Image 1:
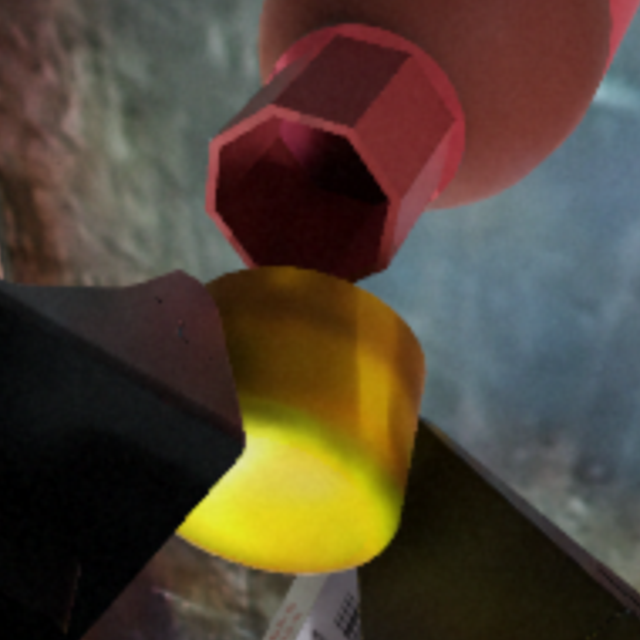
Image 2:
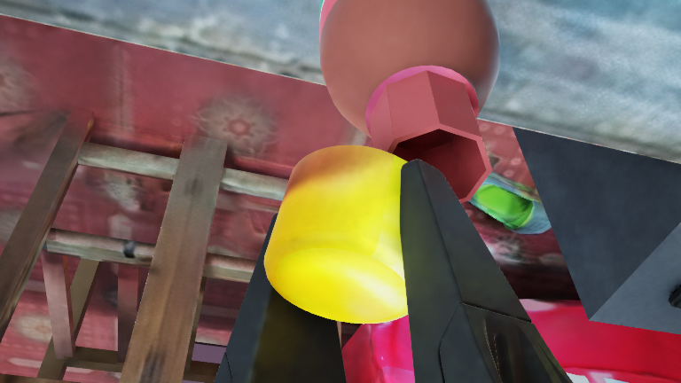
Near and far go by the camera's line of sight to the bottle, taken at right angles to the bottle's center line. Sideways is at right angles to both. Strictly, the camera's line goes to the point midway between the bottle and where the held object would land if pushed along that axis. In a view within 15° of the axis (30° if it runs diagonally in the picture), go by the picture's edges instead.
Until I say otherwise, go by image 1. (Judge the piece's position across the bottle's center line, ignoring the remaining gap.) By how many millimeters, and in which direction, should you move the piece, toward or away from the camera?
14 mm toward the camera

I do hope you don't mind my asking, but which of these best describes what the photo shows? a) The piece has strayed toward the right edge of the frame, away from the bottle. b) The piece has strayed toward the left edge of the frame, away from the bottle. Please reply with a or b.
a

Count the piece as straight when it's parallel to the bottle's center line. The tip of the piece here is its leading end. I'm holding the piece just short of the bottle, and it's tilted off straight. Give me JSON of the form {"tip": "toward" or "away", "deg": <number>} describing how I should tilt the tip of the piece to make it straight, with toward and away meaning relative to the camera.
{"tip": "away", "deg": 4}

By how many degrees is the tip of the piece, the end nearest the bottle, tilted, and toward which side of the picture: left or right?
14° to the left
